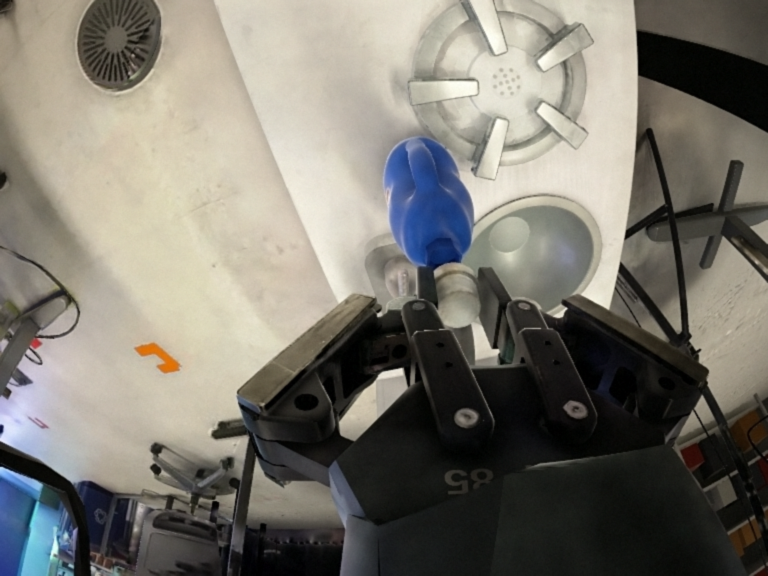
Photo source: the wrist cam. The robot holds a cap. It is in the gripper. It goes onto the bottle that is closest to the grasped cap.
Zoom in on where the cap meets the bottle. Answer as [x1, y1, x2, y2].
[370, 210, 520, 360]
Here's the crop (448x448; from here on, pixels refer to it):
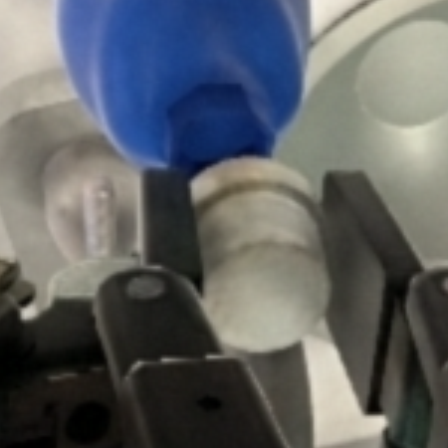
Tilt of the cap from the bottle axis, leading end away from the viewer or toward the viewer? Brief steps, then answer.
If it were straight, the cap would be seen about 42° from end-on
It's seen about 27° from end-on
Its tail end leans 42 - 27 = 15° toward the viewer, so its leading end points away from the viewer
Final answer: away
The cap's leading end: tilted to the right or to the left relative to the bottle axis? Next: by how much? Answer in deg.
0°
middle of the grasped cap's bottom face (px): (246, 225)
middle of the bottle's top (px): (222, 152)
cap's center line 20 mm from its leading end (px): (262, 286)
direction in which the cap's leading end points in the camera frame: [0.04, -0.45, 0.89]
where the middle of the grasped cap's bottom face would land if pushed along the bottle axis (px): (225, 153)
